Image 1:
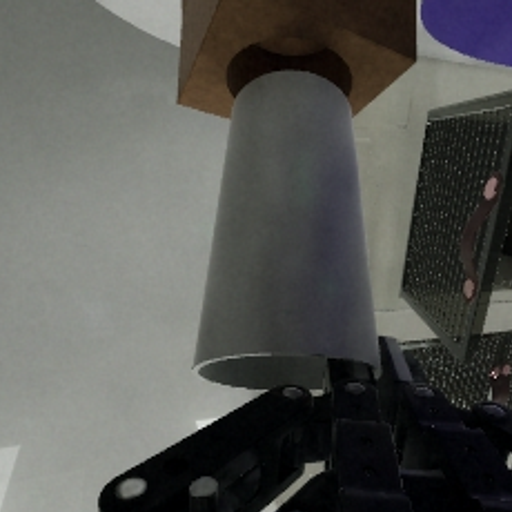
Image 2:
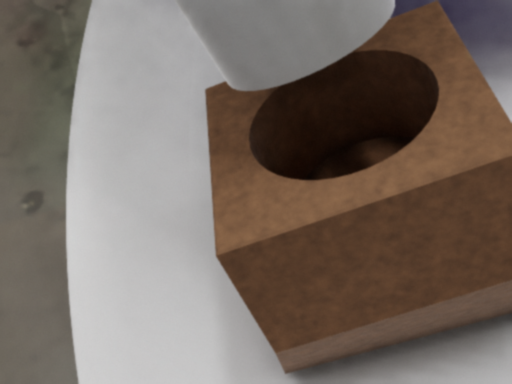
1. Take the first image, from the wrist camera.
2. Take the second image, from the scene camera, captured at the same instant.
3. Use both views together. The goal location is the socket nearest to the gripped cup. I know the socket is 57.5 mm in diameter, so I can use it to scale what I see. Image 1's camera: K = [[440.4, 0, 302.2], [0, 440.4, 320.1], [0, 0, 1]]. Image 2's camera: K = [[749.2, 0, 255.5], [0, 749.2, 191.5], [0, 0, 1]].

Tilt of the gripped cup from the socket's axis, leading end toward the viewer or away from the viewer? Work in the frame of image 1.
Away

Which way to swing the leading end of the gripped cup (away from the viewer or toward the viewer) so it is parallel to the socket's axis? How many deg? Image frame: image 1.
Toward, 12°

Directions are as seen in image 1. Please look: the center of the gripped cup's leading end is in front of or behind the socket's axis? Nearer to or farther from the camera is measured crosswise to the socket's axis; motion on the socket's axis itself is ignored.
In front

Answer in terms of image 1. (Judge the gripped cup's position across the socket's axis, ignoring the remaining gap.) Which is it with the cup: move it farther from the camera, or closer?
Move it farther from the camera, 7.2 mm.

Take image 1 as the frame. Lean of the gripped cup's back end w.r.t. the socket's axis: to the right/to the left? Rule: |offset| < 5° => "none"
none

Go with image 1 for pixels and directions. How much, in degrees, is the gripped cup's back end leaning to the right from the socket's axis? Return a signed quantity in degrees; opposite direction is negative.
0
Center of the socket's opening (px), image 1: [289, 85]
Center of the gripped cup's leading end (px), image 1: [292, 121]
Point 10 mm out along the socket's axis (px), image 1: [288, 105]
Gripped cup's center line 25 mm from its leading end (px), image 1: [291, 169]
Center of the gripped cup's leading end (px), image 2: [308, 39]
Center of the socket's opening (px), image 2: [340, 110]
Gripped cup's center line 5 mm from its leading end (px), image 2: [300, 23]
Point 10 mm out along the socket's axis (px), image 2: [330, 83]
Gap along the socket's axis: 21.8 mm
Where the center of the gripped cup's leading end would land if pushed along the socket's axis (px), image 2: [330, 98]
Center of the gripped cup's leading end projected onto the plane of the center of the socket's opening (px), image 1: [293, 74]

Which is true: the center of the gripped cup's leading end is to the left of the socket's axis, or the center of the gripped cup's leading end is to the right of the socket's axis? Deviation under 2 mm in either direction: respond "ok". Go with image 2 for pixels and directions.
ok

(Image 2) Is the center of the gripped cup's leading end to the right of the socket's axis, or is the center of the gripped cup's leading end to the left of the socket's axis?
Left

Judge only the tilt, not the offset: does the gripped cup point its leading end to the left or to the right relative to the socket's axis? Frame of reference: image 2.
Right

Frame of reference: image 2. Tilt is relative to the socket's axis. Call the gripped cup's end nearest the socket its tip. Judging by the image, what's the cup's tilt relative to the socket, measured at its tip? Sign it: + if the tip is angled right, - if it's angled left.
4°
